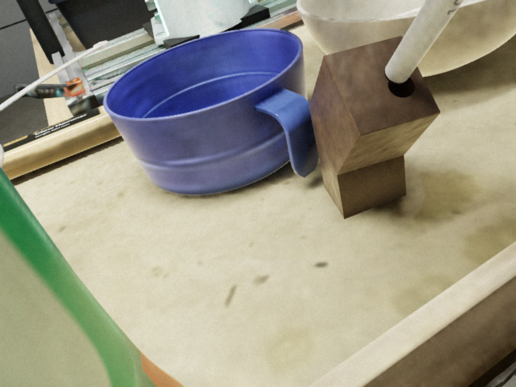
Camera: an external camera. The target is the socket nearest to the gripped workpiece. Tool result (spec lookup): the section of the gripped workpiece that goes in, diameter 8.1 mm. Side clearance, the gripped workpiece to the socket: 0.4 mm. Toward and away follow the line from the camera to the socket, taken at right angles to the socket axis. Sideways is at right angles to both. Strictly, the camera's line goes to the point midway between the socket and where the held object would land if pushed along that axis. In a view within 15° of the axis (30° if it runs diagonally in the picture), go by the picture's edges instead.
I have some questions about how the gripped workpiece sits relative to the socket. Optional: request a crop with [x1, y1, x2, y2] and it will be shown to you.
[340, 0, 470, 130]
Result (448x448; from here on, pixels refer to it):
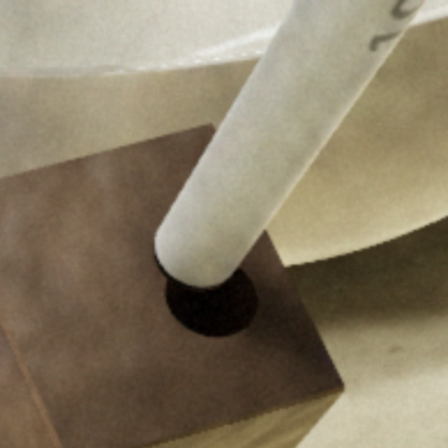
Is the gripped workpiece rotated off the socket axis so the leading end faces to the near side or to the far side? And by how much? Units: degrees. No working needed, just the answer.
1° to the far side
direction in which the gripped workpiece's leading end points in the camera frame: [-0.06, 0.29, 0.95]
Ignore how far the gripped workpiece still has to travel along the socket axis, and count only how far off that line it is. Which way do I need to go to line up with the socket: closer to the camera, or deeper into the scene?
Closer to the camera.
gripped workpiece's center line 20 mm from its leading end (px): (278, 124)
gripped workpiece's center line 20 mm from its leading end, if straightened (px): (271, 118)
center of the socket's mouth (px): (211, 296)
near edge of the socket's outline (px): (190, 330)
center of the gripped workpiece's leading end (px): (191, 257)
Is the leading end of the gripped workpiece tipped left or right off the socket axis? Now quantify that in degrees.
2° left
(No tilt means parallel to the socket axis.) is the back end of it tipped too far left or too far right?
right
